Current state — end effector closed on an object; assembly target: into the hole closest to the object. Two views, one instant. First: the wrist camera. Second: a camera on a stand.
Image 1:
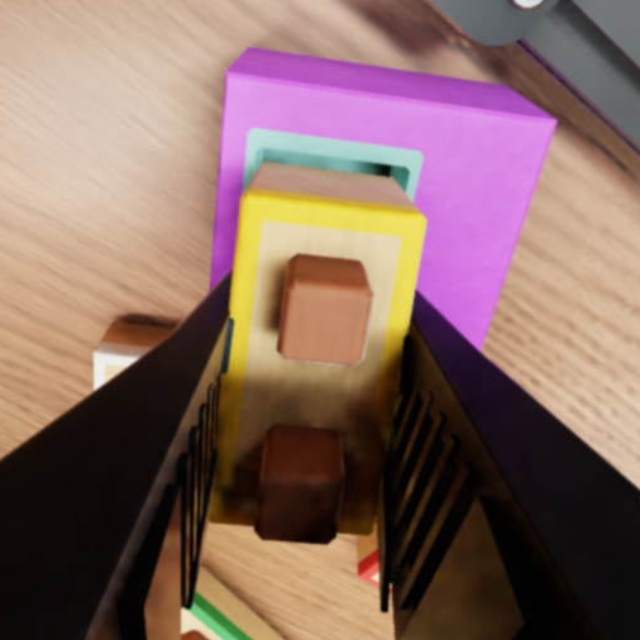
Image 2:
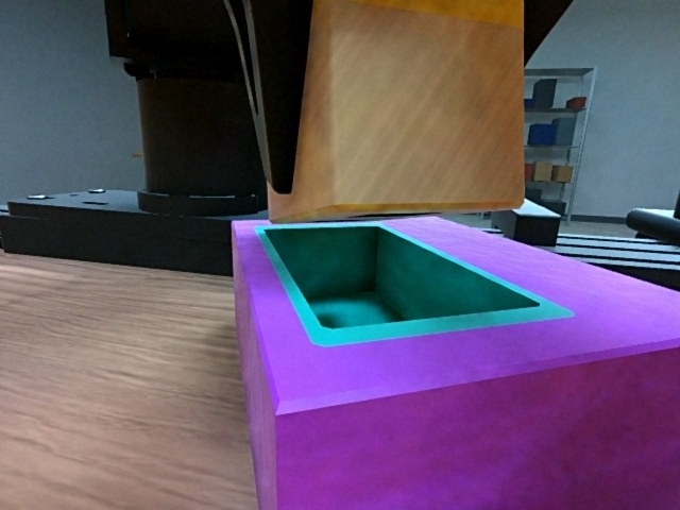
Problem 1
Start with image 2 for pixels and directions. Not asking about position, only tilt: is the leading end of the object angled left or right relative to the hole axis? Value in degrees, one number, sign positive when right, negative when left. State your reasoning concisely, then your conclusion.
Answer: Leading end at (360, 218)
30 mm back along its center line: (355, 78)
If it were straight, that would be at (366, 69)
The difference has a component of 11.1 px left
At about 4.84 px/mm, that's 11.1 / 4.84 = 2.3 mm
Its rear end leans asin(2.3 / 30) = 4° that way, so its leading end points right
Answer: 4

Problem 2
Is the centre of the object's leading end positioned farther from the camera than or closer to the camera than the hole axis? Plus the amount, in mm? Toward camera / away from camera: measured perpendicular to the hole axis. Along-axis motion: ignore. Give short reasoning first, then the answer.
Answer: Image 2: leading end at (360, 218), hole at (362, 255)
Image 1: leading end at (311, 298), hole at (314, 280)
Let g be the gap along the axis, d the offset away from image 2's camera, and s the offset to the right in image 2
s ≈ -0.8 mm
In image 2 it looks 8.1 mm out along the axis: 0.97 g + 0.26 d = 8.1
In image 1 it looks 4.2 mm out along the axis: 0.58 g - 0.73 d + 0.37 s = 4.2
Solving: g = 8.2 mm, d = 0.4 mm
Answer: Farther, 0.4 mm

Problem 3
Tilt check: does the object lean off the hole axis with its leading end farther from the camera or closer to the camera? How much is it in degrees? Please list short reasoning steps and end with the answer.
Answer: If it were straight, the object would be seen about 81° from end-on
It's seen about 92° from end-on
Its rear end leans 92 - 81 = 11° farther from the camera, so its leading end points closer to the camera
Answer: Closer, 11°

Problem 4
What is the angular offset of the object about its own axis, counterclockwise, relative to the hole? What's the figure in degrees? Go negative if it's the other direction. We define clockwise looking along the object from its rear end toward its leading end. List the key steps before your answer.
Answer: Across its leading end, its midline runs from (289, 220) to (423, 217)
Matched to the hole, that would run from (288, 220) to (424, 217)
So it's rolled about 1° counterclockwise
Answer: 1
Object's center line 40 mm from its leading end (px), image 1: (311, 411)
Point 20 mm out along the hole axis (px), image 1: (312, 335)
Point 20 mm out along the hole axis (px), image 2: (366, 164)
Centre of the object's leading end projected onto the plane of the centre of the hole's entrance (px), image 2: (358, 255)
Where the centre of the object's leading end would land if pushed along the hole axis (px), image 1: (312, 277)

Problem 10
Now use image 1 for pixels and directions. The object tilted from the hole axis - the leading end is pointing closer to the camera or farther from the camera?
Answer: Farther

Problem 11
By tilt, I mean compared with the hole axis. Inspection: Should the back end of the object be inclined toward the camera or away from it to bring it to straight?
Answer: The back end should be inclined 12° away from the camera.
